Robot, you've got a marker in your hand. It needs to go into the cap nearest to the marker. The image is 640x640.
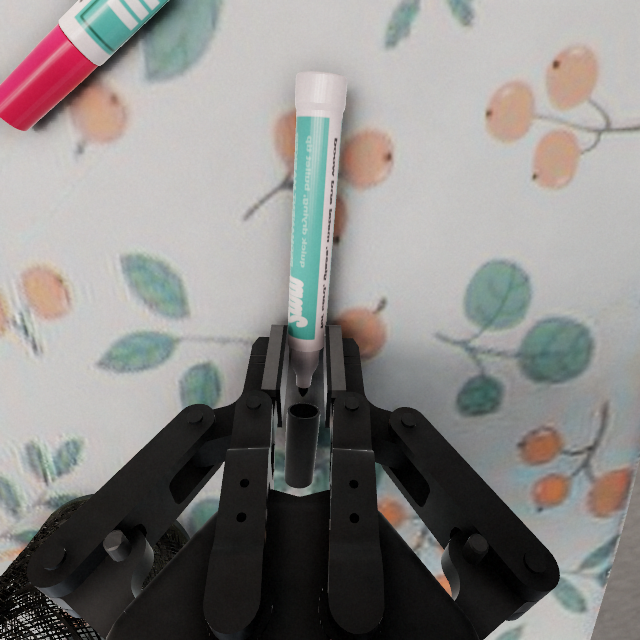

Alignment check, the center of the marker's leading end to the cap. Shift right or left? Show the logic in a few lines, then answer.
Leading end at (302, 395), cap at (303, 410)
Gap along the axis ≈ 6.3 mm
Pushed straight in, it lands at (301, 408)
Its miss has a component of 2.1 px left
Scale that way ≈ 2.18 px/mm
Offset = 2.1 / 2.18 = 1.0 mm
=> right
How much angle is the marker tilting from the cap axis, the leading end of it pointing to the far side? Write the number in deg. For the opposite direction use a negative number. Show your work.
If it were straight, the marker would be seen about 62° from end-on
It's seen about 57° from end-on
Its back end leans 62 - 57 = 5° to the near side, so its leading end points to the far side
=> 5
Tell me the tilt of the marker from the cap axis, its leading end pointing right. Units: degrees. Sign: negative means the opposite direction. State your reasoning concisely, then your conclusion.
Leading end at (302, 395)
50 mm back along its center line: (309, 291)
If it were straight, that would be at (310, 289)
The difference has a component of 1.4 px left
At about 2.4 px/mm, that's 1.4 / 2.4 = 0.6 mm
Its back end leans asin(0.6 / 50) = 1° that way, so its leading end points right
=> 1
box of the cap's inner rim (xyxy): [289, 403, 317, 418]
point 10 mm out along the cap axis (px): (305, 390)
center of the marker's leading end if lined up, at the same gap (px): (304, 398)
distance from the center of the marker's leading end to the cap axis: 2.4 mm
